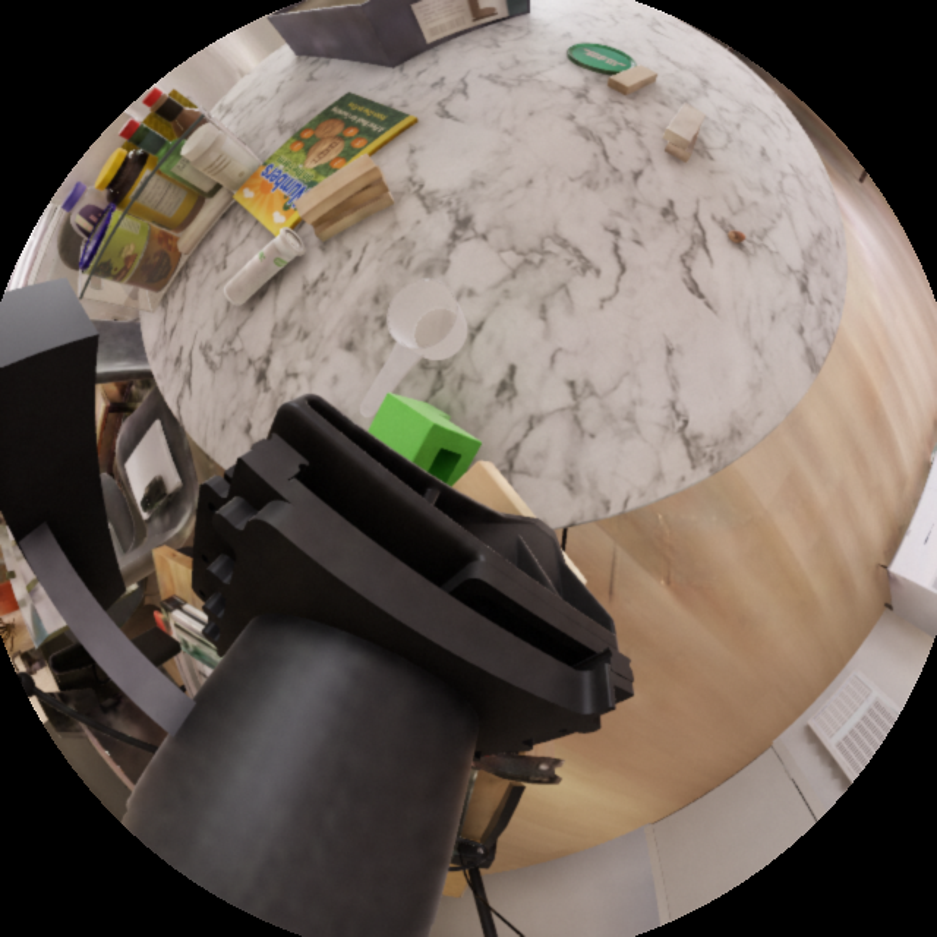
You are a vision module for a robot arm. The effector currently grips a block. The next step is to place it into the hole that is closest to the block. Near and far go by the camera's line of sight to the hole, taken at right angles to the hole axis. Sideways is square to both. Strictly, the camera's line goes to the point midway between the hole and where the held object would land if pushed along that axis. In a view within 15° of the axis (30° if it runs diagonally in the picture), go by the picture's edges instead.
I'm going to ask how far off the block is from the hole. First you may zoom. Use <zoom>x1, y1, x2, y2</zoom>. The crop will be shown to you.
<zoom>380, 390, 530, 540</zoom>
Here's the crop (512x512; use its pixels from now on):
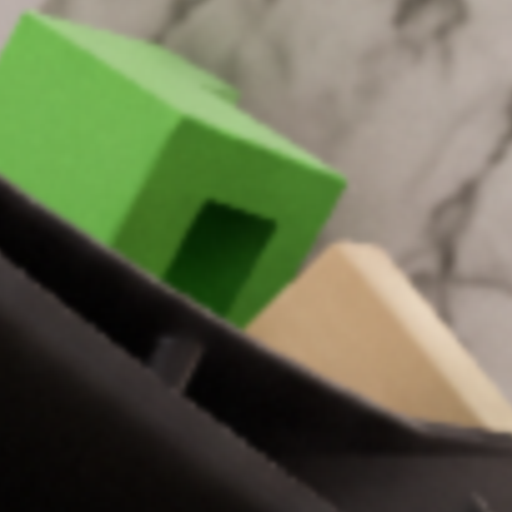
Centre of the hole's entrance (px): (197, 294)
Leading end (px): (298, 300)
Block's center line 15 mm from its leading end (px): (361, 380)
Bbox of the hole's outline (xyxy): [111, 198, 279, 378]
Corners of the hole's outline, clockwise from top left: (205, 198), (279, 221), (190, 378), (111, 370)
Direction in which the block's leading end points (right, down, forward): [-0.58, -0.74, 0.33]
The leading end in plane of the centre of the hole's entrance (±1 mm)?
No
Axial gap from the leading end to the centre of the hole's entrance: 16 mm
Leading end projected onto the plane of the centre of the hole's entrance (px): (225, 246)
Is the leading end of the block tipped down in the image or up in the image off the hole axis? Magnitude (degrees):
Up, 14°
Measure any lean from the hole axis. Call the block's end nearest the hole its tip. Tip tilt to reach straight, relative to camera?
12° away from the camera.
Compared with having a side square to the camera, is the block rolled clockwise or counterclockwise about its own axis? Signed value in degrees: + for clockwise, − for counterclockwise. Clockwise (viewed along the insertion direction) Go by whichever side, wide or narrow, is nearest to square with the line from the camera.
-21
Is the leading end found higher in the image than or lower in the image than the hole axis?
Higher
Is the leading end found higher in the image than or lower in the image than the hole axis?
Higher
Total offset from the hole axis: 9 mm
